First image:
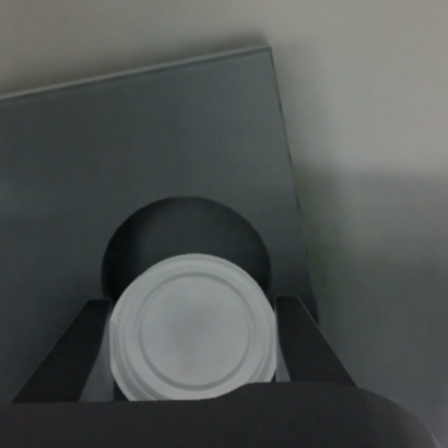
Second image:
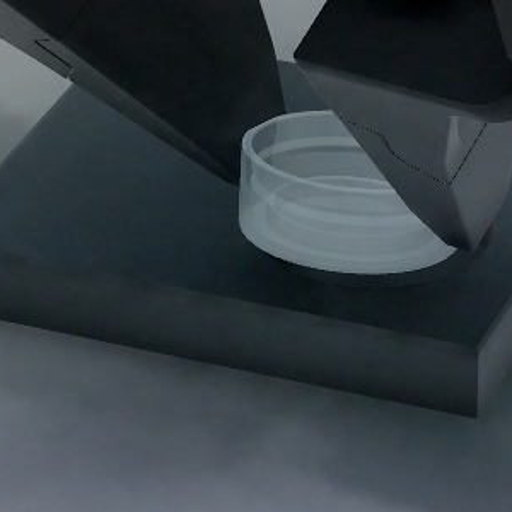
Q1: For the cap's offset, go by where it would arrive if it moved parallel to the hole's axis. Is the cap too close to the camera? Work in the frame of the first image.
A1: No.
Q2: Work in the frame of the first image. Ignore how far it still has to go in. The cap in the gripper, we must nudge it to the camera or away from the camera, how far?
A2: To the camera, 8.8 mm.
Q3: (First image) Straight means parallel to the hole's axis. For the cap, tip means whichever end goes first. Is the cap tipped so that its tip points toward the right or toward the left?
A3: Its tip points toward the right.
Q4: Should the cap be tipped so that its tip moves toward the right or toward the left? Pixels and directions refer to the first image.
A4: Its tip should move toward the left.
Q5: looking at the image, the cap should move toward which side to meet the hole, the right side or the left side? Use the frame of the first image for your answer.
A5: the left side
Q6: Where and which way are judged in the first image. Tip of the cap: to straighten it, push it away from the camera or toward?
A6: Toward
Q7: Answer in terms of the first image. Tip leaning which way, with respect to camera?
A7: Away from the camera.
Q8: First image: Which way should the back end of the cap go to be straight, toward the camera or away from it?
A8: Away from the camera, by 10.1°.
